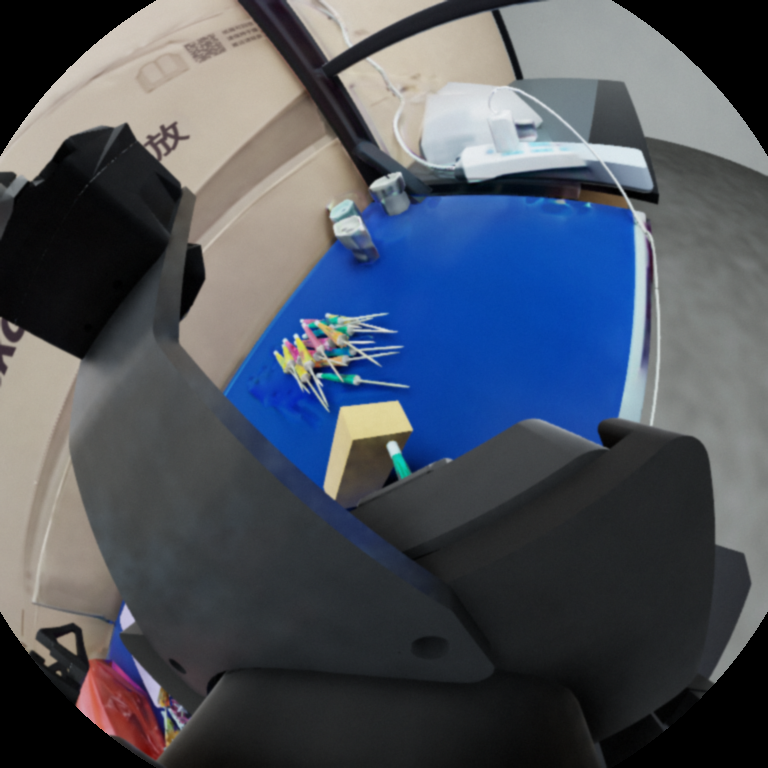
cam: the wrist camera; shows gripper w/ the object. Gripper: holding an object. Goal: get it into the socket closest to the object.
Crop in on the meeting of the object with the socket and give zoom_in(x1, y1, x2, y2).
zoom_in(340, 390, 440, 490)
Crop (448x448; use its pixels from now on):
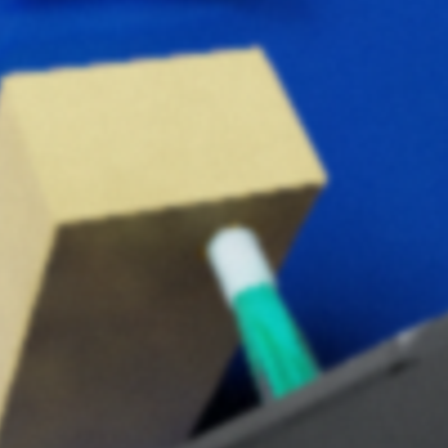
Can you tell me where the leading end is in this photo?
[227, 237]
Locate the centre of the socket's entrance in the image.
[228, 243]
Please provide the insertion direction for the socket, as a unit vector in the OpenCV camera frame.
[-0.35, -0.70, 0.62]
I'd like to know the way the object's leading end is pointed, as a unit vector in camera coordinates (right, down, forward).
[-0.32, -0.67, 0.67]
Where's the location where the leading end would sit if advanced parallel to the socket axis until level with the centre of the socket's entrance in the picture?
[221, 223]
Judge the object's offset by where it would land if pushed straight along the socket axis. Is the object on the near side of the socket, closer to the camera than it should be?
Yes
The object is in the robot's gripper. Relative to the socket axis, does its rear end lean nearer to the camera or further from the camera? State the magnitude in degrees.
3 deg nearer
